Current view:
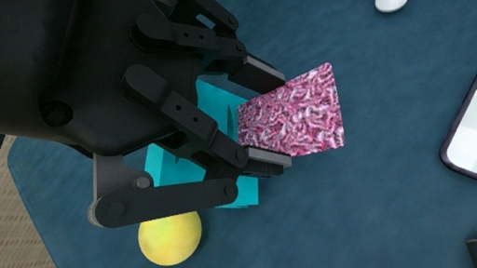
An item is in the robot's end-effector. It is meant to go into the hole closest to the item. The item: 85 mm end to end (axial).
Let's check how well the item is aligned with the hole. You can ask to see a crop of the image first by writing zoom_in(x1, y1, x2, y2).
zoom_in(200, 60, 390, 250)
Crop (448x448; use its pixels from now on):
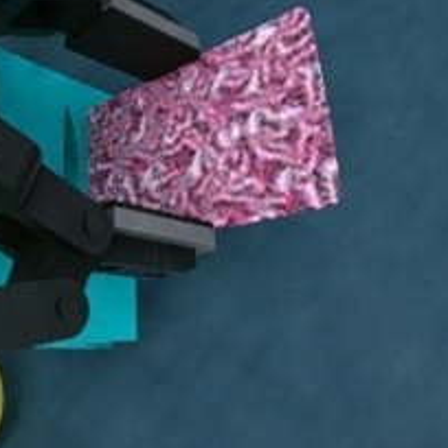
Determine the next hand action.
Swing the item's rear end 3° up in the image and 5° toward the camera, pivoting on its leading end. Move the item 1.7 mm up in the image and 4.4 mm toward the camera. Then slide it straight in.
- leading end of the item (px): [86, 181]
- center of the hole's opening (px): [71, 182]
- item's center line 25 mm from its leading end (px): [140, 162]
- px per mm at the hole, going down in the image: 2.8
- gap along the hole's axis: 2.9 mm
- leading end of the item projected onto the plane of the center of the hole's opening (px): [81, 183]
